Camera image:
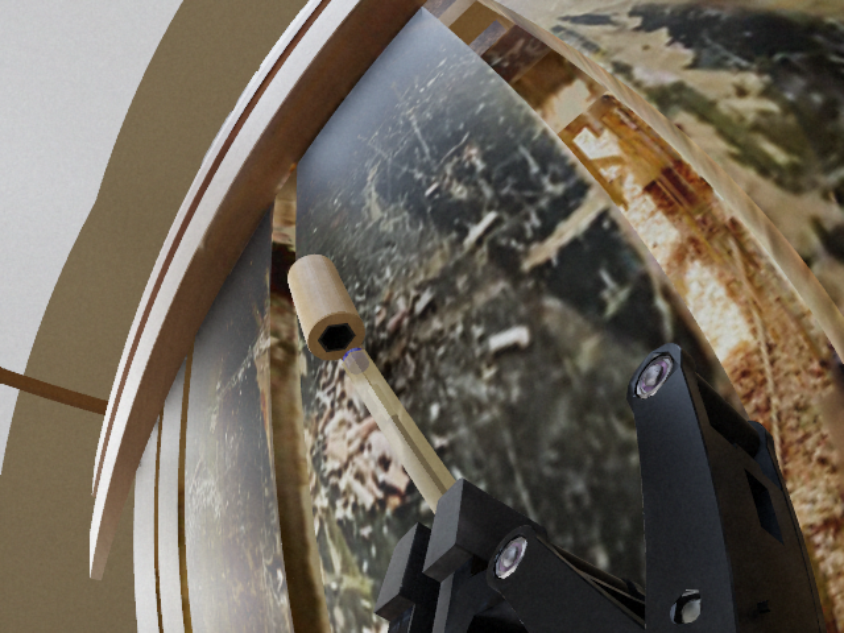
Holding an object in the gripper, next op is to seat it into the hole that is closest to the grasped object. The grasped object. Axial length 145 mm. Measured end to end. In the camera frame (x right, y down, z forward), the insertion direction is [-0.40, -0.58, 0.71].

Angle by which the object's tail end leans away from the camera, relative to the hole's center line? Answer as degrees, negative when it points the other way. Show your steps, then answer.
If it were straight, the object would be seen about 45° from end-on
It's seen about 48° from end-on
Its tail end leans 48 - 45 = 3° away from the camera, so its leading end points toward the camera
Answer: 3
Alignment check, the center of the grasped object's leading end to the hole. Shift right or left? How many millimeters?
2.1 mm left
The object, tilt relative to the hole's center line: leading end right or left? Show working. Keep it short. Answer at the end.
Leading end at (353, 355)
30 mm back along its center line: (410, 446)
If it were straight, that would be at (396, 449)
The difference has a component of 14.8 px right
At about 4.85 px/mm, that's 14.8 / 4.85 = 3.1 mm
Its tail end leans asin(3.1 / 30) = 6° that way, so its leading end points left
Answer: left
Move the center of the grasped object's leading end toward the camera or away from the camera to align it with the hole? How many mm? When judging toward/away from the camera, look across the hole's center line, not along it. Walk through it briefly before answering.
Leading end at (353, 355), hole at (336, 337)
Gap along the axis ≈ 15.5 mm
Pushed straight in, it lands at (337, 319)
Its miss has a component of 16.4 px toward the camera
Scale that way ≈ 2.71 px/mm
Offset = 16.4 / 2.71 = 6.1 mm
Answer: 6.1 mm away
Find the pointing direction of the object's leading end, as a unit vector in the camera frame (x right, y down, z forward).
[-0.50, -0.57, 0.66]
